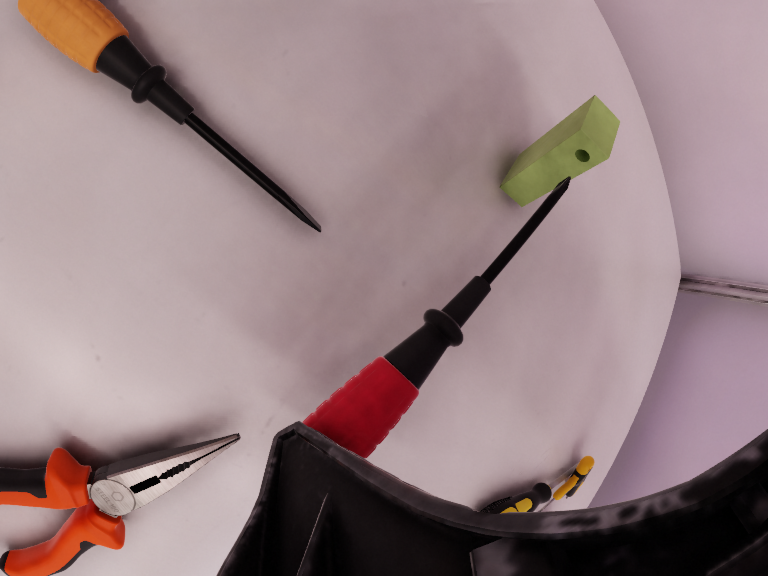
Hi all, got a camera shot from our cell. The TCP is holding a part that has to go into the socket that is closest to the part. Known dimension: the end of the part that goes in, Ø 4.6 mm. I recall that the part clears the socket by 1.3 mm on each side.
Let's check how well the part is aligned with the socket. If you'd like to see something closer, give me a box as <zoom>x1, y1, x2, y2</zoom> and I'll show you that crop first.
<zoom>510, 120, 610, 220</zoom>
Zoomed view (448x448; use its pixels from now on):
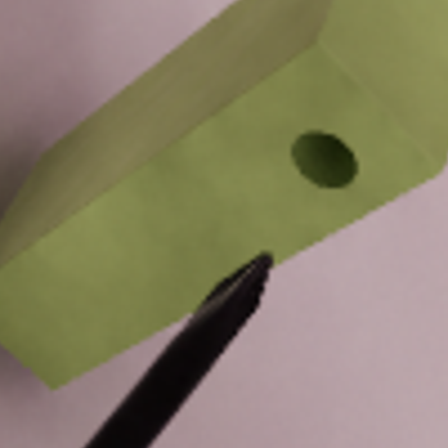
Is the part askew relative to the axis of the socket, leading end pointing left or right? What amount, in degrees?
right, 9.4°
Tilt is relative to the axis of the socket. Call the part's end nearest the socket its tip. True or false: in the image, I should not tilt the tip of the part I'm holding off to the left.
False
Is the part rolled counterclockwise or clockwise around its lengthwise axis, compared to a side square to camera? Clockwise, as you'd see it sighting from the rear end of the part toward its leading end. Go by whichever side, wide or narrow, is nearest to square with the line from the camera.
clockwise
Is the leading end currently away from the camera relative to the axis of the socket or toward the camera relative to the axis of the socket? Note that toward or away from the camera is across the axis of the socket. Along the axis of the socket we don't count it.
away
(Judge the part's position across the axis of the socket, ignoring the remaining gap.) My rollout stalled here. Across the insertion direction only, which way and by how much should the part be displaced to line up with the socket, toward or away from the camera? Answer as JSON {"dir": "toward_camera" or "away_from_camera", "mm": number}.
{"dir": "toward_camera", "mm": 4.0}
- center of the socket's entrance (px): (324, 160)
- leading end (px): (267, 257)
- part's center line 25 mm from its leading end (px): (146, 410)
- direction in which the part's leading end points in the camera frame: [0.69, -0.70, 0.18]
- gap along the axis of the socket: 12.6 mm
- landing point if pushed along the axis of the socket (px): (301, 180)
